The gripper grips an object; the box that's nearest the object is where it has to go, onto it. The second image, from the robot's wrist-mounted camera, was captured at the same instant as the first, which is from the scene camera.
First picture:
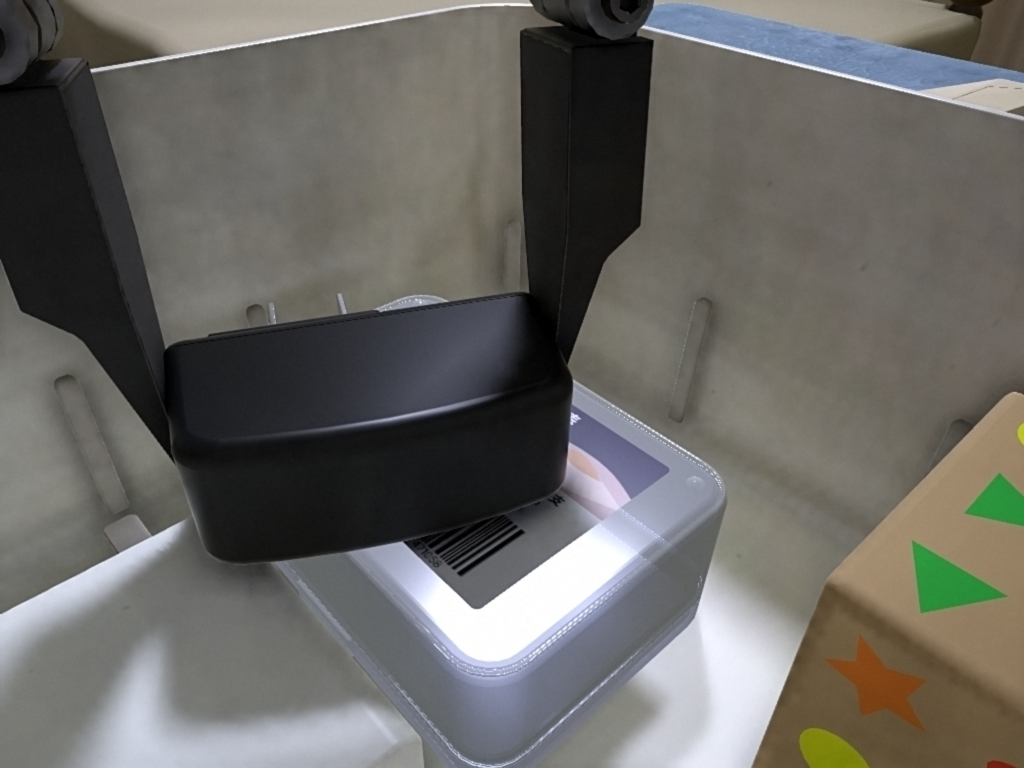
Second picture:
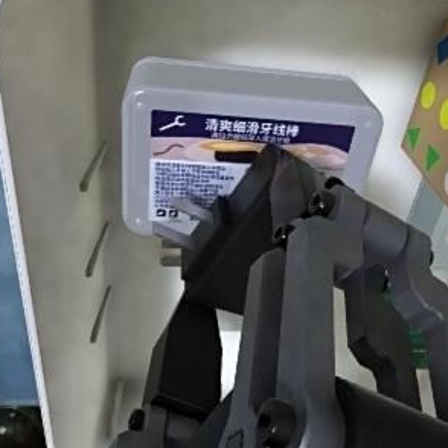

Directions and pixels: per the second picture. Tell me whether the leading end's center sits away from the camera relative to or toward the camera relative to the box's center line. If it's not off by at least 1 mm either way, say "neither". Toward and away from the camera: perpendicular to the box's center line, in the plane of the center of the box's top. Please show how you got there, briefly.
The second picture: leading end at (258, 218), box at (250, 175)
The first picture: leading end at (385, 477), box at (447, 429)
Let g be the gap along the axis, d the offset away from the second picture's camera, and s the offset to the right in the second picture
s ≈ -0.3 mm
In the second picture it looks 16.5 mm out along the axis: 0.52 g + 0.85 d = 16.5
In the first picture it looks -7.6 mm out along the axis: 0.76 g - 0.53 d - 0.37 s = -7.6
Solving: g = 2.4 mm, d = 18.0 mm
Answer: away

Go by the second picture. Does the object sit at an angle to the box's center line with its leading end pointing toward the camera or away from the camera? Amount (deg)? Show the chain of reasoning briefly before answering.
If it were straight, the object would be seen about 36° from end-on
It's seen about 37° from end-on
Its back end leans 37 - 36 = 1° away from the camera, so its leading end points toward the camera
Answer: toward, 1°

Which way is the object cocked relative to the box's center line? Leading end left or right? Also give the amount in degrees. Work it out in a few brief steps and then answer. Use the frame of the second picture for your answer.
Leading end at (258, 218)
10 mm back along its center line: (261, 234)
If it were straight, that would be at (261, 234)
The difference has a component of 0.2 px right
At about 2.76 px/mm, that's 0.2 / 2.76 = 0.1 mm
Its back end leans asin(0.1 / 10) = 1° that way, so its leading end points left
Answer: left, 1°
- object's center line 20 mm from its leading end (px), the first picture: (375, 382)
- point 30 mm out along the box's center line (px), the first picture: (441, 287)
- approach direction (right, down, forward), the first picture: [-0.02, 0.80, 0.60]
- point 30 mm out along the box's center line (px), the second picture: (260, 224)
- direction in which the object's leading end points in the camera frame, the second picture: [-0.12, -0.56, 0.82]
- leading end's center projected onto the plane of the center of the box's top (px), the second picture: (257, 215)
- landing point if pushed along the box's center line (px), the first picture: (386, 487)

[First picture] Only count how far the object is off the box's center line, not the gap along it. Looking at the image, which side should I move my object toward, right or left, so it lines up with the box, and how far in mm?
Right, 11.3 mm

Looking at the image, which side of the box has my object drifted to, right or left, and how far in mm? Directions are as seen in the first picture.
Left, 11.3 mm
